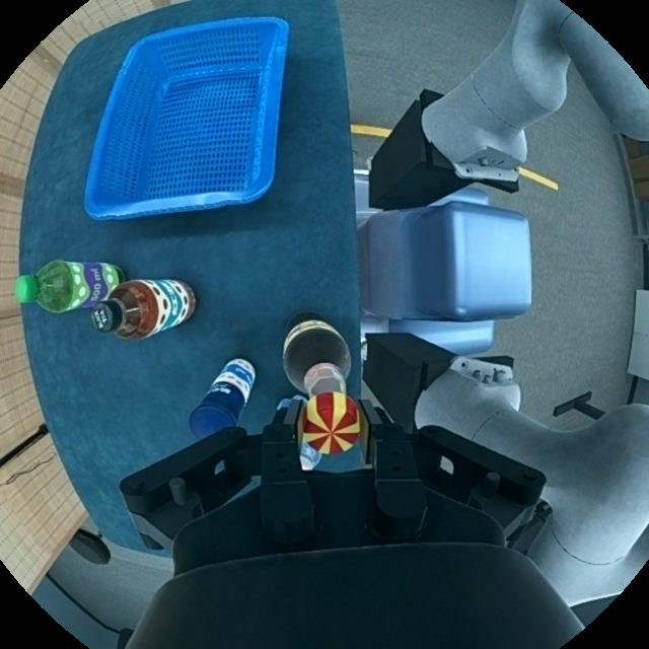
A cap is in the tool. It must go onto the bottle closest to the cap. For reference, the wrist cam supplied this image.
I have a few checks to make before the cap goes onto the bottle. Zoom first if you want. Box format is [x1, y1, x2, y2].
[280, 360, 390, 470]
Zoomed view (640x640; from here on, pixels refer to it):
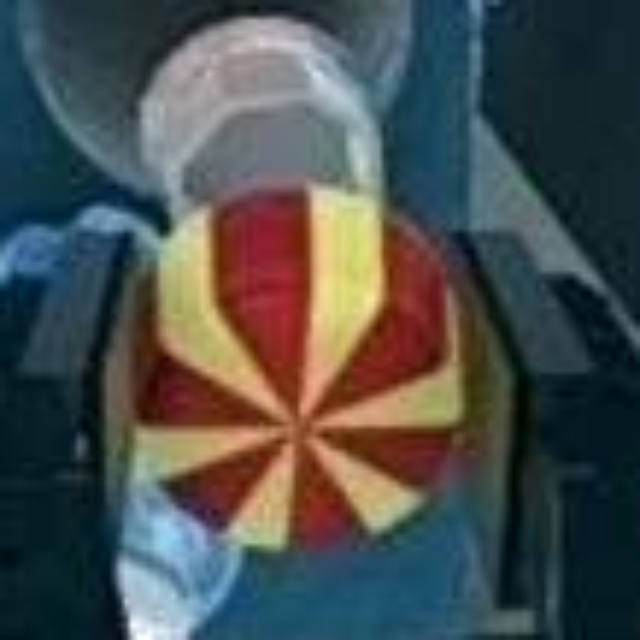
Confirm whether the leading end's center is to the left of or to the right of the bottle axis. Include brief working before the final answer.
Leading end at (293, 328), bottle at (278, 193)
Gap along the axis ≈ 28.8 mm
Pushed straight on, it lands at (258, 213)
Its miss has a component of 24.7 px to the left
Scale that way ≈ 8.72 px/mm
Offset = 24.7 / 8.72 = 2.8 mm
Final answer: Left
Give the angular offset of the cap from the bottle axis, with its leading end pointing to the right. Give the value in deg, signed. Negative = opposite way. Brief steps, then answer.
Leading end at (293, 328)
10 mm back along its center line: (295, 381)
If it were straight, that would be at (308, 378)
The difference has a component of 12.7 px to the left
At about 10.8 px/mm, that's 12.7 / 10.8 = 1.2 mm
Its rear end leans asin(1.2 / 10) = 7° that way, so its leading end points to the right
Final answer: 7
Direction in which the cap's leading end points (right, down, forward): [-0.01, -0.19, 0.98]
